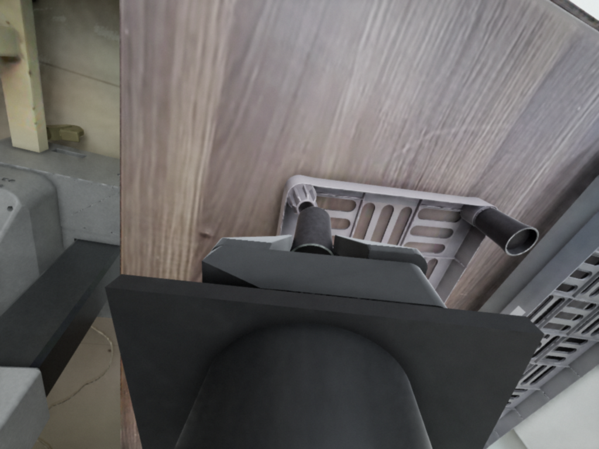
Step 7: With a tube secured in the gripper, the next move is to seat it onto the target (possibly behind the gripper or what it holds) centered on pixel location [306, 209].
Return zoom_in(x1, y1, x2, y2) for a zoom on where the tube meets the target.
zoom_in(260, 180, 360, 280)
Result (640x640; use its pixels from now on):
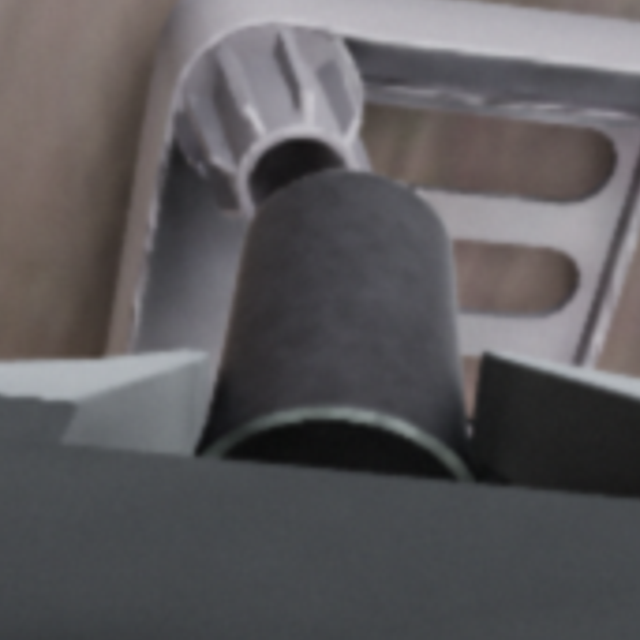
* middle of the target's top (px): (298, 185)
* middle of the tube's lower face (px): (348, 248)
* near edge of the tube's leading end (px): (315, 166)
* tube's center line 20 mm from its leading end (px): (340, 372)
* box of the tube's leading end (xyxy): [244, 162, 453, 327]
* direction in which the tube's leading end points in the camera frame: [0.08, -0.63, 0.77]
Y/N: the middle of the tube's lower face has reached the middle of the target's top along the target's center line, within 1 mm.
no
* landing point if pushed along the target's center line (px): (329, 201)
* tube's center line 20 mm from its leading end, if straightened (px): (386, 347)
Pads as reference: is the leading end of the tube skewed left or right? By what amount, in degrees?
0.2° left
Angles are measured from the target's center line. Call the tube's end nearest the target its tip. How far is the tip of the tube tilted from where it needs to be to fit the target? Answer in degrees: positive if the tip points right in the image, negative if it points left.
+14.9°
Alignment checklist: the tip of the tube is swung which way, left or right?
right
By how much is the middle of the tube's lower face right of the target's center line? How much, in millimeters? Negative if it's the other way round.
2.6
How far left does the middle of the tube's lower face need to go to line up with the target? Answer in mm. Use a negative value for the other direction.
2.6
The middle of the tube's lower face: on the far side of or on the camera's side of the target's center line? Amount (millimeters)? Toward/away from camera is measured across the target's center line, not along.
3.4 mm to the far side
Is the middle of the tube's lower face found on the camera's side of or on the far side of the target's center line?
far side
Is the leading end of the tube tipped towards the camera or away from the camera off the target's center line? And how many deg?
4.1° towards
